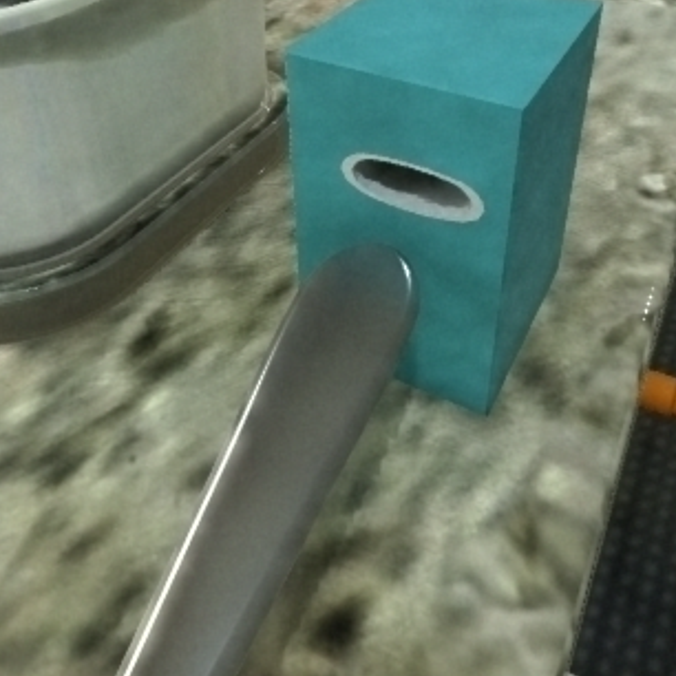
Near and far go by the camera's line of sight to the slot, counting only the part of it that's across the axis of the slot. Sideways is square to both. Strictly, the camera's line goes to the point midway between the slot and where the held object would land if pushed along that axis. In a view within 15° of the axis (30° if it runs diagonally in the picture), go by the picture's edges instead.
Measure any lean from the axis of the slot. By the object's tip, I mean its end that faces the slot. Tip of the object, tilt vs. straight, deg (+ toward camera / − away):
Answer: 6.4°

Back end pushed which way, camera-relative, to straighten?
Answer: Toward the camera.

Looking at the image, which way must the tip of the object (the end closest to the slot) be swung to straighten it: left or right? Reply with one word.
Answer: right

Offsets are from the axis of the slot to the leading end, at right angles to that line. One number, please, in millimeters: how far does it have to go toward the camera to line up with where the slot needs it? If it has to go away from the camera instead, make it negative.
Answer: +8.2 mm

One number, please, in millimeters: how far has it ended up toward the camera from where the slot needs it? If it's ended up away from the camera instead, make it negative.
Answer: -8.2 mm

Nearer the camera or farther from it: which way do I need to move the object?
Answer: Nearer the camera.
